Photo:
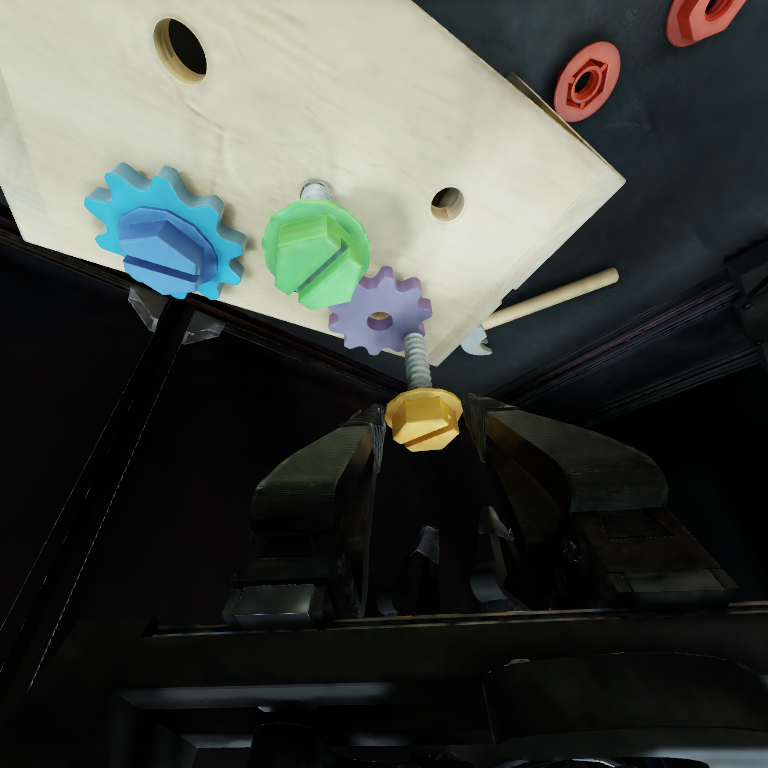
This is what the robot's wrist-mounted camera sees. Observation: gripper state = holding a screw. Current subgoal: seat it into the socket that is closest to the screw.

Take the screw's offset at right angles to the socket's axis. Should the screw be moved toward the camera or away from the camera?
toward the camera
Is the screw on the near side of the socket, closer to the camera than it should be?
No
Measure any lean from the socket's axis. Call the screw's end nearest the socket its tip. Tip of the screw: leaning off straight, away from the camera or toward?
Away
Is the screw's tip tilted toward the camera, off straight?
No.
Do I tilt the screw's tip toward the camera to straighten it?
Yes.
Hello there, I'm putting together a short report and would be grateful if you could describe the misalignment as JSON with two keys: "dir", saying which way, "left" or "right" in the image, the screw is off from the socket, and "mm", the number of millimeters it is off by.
{"dir": "right", "mm": 17}
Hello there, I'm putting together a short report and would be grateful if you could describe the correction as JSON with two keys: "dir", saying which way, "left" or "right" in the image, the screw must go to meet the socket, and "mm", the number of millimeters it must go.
{"dir": "left", "mm": 17}
